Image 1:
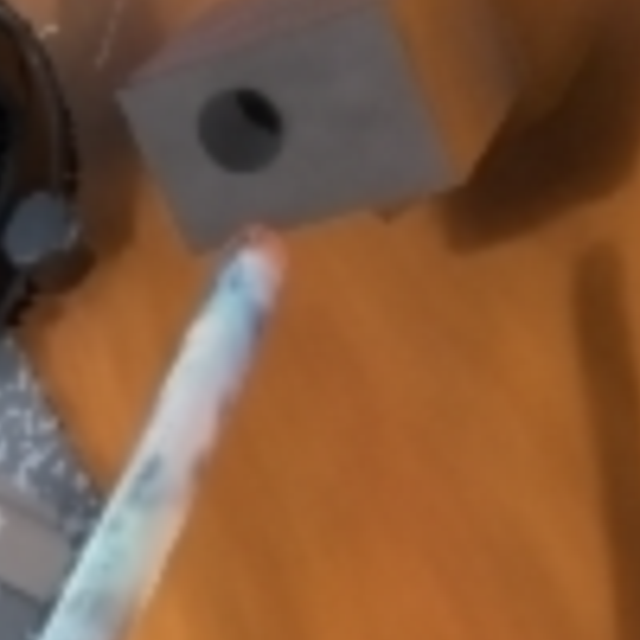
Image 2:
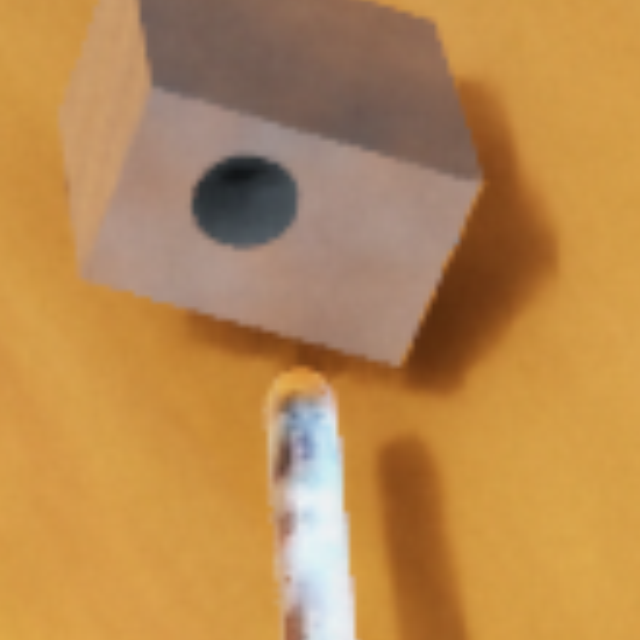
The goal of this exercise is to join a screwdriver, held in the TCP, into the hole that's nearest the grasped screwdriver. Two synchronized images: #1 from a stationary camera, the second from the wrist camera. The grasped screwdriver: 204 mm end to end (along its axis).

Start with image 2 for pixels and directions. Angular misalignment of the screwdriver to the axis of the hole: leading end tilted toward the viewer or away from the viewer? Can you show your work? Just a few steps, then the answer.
Leading end at (297, 387)
20 mm back along its center line: (320, 545)
If it were straight, that would be at (322, 507)
The difference has a component of 39.6 px away from the viewer
At about 9.08 px/mm, that's 39.6 / 9.08 = 4.4 mm
Its tail end leans asin(4.4 / 20) = 13° that way, so its leading end points toward the viewer
Final answer: Toward

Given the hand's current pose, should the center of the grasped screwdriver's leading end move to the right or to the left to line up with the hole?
Left

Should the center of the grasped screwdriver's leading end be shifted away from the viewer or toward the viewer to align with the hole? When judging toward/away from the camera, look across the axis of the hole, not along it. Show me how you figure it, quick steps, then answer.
Image 2: leading end at (297, 387), hole at (245, 202)
Image 1: leading end at (259, 246), hole at (240, 130)
Let g be the gap along the axis, d the offset away from image 2's camera, and s the offset to the right in image 2
s ≈ 1.4 mm
In image 2 it looks 17.5 mm out along the axis: 0.49 g + 0.87 d = 17.5
In image 1 it looks 9.4 mm across the axis (right is positive): 1.0 d - 0.08 s = 9.4
Solving: g = 18.8 mm, d = 9.5 mm
Final answer: Toward
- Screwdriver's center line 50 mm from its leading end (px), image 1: (147, 594)
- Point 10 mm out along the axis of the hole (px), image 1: (208, 164)
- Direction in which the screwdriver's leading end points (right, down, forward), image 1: [0.32, -0.60, 0.73]
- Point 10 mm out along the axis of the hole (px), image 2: (256, 255)
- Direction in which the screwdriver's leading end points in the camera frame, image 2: [-0.10, -0.85, 0.52]
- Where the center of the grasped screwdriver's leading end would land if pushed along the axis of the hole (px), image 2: (276, 284)
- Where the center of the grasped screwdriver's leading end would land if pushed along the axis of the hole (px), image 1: (314, 177)

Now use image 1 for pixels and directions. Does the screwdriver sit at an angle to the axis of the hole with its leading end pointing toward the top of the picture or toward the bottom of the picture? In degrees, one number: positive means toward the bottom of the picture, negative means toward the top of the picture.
-8

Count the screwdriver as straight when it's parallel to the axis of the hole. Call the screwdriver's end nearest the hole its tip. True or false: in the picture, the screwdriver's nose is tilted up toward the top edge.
True
